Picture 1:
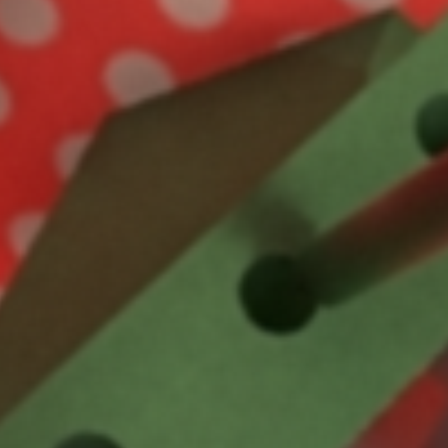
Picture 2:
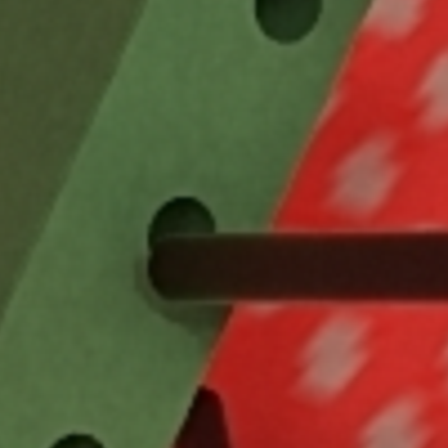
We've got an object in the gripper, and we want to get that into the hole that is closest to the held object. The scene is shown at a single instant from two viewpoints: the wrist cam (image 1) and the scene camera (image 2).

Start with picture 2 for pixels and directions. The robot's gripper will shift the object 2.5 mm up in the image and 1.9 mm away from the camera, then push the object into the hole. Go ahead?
No. Tilt the object's back end 6.7° down in the image, pivoting on its leading end. Then make that move, and guide it straight in.
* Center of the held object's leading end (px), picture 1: (326, 272)
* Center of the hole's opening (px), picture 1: (279, 294)
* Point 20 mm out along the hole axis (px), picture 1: (362, 227)
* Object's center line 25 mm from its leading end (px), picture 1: (419, 218)
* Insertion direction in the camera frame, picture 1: [-0.35, 0.27, 0.90]
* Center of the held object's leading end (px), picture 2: (175, 268)
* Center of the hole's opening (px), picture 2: (182, 237)
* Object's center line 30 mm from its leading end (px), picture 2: (402, 267)
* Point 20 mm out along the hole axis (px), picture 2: (324, 265)
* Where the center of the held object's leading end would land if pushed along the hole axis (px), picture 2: (155, 264)
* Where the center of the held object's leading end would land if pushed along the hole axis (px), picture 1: (315, 281)
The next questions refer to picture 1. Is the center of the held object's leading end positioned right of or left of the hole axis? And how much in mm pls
Right, 2.9 mm
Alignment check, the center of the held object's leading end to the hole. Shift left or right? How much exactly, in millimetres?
Left, 2.9 mm
